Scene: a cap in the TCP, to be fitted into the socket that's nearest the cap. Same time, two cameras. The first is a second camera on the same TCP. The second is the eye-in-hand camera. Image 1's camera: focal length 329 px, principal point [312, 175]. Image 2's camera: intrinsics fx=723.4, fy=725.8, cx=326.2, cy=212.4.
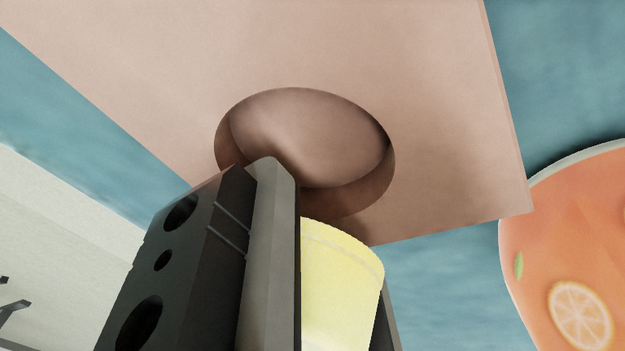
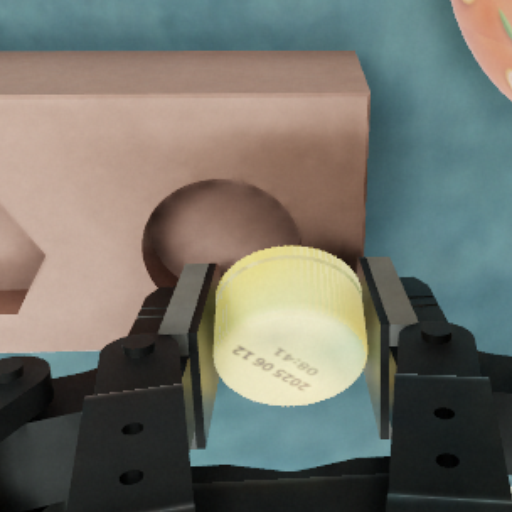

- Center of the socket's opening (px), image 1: [302, 166]
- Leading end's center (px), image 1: [309, 254]
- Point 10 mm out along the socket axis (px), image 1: [295, 207]
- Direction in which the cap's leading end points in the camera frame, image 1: [0.30, -0.77, 0.57]
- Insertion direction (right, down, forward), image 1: [0.11, -0.71, 0.69]
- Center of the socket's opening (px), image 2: [222, 251]
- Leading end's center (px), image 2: [289, 299]
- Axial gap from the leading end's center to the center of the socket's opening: 10 mm
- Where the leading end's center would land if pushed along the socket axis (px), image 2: [288, 275]
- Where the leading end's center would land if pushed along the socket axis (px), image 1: [314, 216]
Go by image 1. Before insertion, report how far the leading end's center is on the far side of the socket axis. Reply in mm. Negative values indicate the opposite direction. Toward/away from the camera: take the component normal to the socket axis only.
15
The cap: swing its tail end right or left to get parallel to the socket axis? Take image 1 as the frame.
Right
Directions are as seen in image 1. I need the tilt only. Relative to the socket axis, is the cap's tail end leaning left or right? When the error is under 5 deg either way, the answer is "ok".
Left
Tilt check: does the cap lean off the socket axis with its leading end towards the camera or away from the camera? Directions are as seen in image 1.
Towards
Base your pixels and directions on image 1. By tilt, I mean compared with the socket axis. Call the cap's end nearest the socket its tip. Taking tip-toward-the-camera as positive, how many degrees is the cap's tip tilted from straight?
8 degrees
